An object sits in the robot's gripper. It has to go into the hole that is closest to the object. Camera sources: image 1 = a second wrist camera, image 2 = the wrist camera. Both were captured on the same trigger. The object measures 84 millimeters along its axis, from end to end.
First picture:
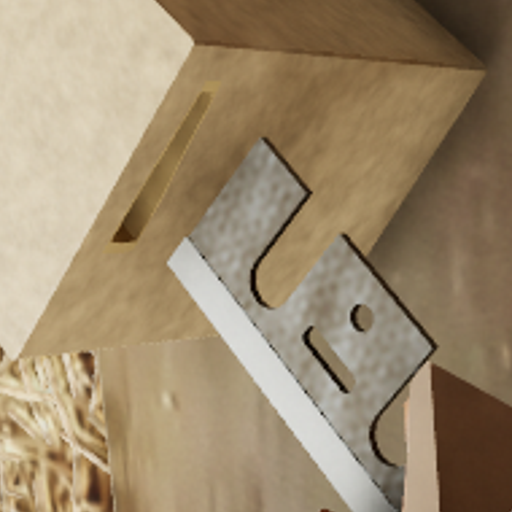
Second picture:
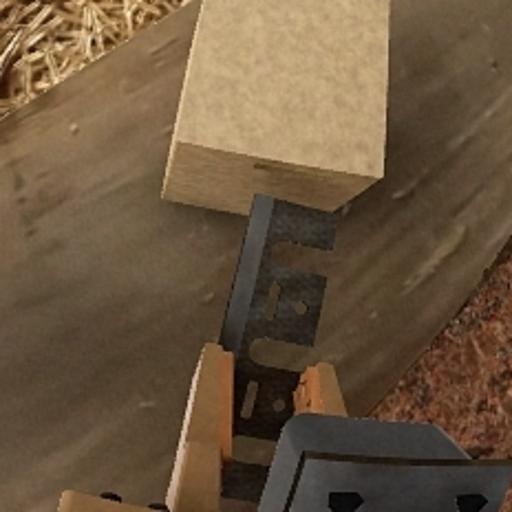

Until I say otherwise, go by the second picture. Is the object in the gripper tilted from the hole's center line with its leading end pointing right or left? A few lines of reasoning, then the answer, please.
Leading end at (297, 204)
50 mm back along its center line: (257, 379)
If it were straight, that would be at (275, 382)
The difference has a component of 18.3 px left
At about 3.9 px/mm, that's 18.3 / 3.9 = 4.7 mm
Its back end leans asin(4.7 / 50) = 5° that way, so its leading end points right
So: right

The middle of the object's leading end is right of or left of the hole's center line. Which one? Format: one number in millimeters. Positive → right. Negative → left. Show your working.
Leading end at (297, 204), hole at (300, 173)
Gap along the axis ≈ 8.0 mm
Pushed straight in, it lands at (300, 177)
Its miss has a component of 0.2 px left
Scale that way ≈ 3.59 px/mm
Offset = 0.2 / 3.59 = 0.1 mm
So: -0.1

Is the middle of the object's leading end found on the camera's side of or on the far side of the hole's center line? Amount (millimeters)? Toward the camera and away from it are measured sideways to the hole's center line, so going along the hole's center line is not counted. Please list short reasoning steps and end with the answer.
The second picture: leading end at (297, 204), hole at (300, 173)
The first picture: leading end at (217, 201), hole at (165, 169)
Let g be the gap along the axis, d the offset away from the second picture's camera, and s the offset to the right in the second picture
s ≈ -0.1 mm
In the second picture it looks 8.6 mm out along the axis: 0.95 g + 0.3 d = 8.6
In the first picture it looks 2.4 mm across the axis (right is positive): 0.72 d + 0.7 s = 2.4
Solving: g = 8.0 mm, d = 3.4 mm
So: 3.4 mm to the far side
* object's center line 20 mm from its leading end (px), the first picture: (299, 307)
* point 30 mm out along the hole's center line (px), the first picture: (292, 314)
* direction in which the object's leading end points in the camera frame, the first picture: [-0.60, -0.69, 0.41]
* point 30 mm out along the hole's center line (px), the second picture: (288, 279)
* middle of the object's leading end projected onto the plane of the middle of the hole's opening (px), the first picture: (184, 165)
